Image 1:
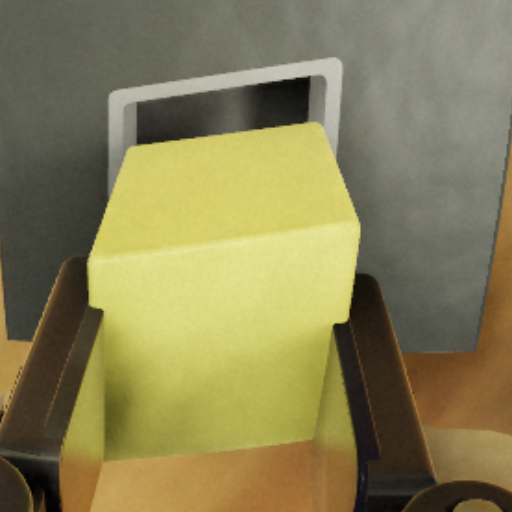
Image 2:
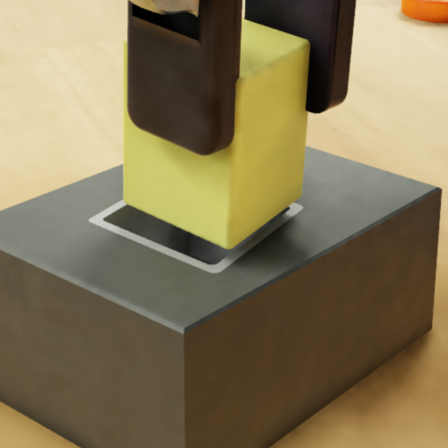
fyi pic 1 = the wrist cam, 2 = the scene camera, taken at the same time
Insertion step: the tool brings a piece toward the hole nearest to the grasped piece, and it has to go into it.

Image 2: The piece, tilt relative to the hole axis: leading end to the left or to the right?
Left
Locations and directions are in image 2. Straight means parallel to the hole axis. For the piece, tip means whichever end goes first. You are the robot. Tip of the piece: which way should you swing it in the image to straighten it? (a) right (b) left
a
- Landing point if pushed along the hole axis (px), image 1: (221, 211)
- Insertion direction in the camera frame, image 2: [-0.04, 0.94, 0.34]
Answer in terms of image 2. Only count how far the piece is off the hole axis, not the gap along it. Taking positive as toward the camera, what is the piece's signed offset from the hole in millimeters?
+3 mm
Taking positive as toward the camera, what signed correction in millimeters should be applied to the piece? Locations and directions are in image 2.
-3 mm
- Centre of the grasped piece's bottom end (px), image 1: (221, 222)
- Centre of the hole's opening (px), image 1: (220, 186)
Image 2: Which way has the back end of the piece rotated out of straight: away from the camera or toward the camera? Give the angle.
Toward the camera, 2°
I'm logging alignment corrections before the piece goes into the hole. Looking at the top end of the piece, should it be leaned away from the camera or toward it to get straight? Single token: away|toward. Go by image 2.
away
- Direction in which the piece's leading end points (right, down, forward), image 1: [0.06, -0.30, 0.95]
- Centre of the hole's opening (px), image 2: (198, 213)
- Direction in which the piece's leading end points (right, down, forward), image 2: [-0.07, 0.93, 0.37]
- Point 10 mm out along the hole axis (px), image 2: (198, 167)
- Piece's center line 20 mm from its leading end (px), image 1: (220, 292)
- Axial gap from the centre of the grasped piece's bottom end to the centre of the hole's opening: 4 mm
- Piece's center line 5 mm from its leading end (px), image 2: (215, 178)
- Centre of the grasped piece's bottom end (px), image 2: (214, 201)
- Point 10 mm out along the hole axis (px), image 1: (220, 212)
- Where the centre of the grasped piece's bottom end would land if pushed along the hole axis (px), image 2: (214, 219)
